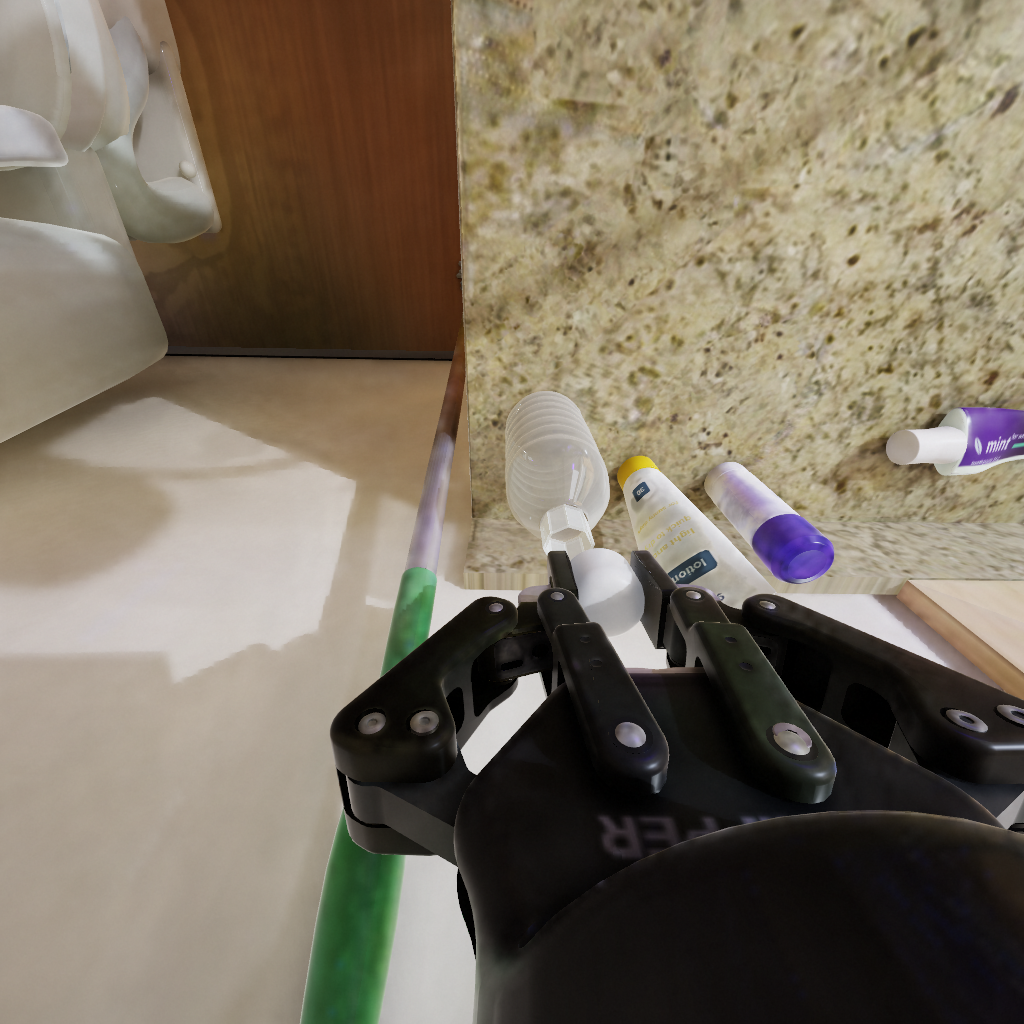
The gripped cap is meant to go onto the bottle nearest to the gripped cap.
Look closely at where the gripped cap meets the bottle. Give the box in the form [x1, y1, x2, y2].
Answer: [520, 490, 690, 660]
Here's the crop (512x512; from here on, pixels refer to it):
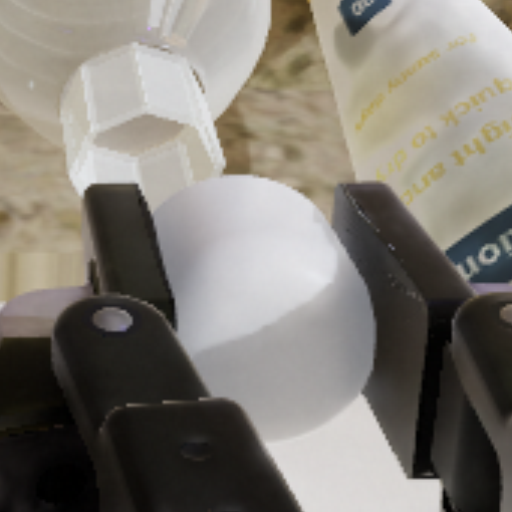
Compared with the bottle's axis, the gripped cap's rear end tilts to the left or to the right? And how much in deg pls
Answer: right, 3 degrees
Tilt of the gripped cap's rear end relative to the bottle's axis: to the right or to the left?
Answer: right
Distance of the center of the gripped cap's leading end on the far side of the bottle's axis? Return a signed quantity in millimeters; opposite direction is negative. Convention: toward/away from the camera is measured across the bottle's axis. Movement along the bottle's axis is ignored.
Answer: 3
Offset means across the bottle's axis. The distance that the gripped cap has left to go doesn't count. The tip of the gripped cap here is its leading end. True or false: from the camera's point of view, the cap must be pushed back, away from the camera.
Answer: False
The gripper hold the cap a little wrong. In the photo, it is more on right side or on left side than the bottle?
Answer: Right side
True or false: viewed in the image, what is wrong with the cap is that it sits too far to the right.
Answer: True
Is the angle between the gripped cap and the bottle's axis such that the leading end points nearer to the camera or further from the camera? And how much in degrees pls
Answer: further, 15 degrees
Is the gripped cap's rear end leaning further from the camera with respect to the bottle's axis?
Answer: no
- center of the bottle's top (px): (146, 170)
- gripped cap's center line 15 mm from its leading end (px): (256, 325)
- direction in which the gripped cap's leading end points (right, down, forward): [0.01, -0.26, 0.97]
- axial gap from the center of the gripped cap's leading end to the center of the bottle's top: 23 mm
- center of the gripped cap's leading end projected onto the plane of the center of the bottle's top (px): (206, 174)
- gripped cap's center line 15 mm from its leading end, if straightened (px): (254, 352)
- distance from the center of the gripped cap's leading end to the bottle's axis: 9 mm
